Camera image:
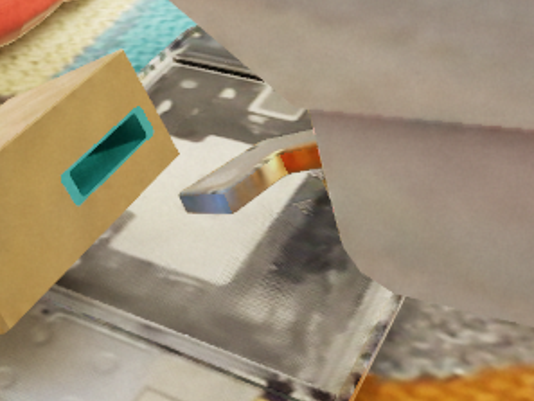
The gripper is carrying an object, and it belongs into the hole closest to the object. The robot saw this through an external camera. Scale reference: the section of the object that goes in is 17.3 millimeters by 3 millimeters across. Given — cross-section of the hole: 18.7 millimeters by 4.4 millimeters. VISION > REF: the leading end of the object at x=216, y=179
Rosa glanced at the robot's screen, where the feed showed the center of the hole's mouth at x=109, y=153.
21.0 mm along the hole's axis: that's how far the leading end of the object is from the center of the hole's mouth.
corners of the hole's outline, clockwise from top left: x=68, y=172, x=134, y=112, x=147, y=136, x=83, y=198
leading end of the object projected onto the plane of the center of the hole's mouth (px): x=100, y=208

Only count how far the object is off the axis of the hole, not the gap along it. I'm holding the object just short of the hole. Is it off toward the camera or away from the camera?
It's off toward the camera.

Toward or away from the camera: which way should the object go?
Away from the camera

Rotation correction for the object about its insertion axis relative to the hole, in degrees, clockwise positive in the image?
-6

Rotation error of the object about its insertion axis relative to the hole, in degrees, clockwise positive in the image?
+6

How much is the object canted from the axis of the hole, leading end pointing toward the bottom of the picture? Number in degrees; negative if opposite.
-3

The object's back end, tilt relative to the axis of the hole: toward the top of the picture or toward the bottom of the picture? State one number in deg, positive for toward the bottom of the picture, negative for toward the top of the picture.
3

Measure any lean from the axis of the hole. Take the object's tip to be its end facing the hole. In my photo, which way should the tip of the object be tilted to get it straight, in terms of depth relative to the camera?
Toward the camera
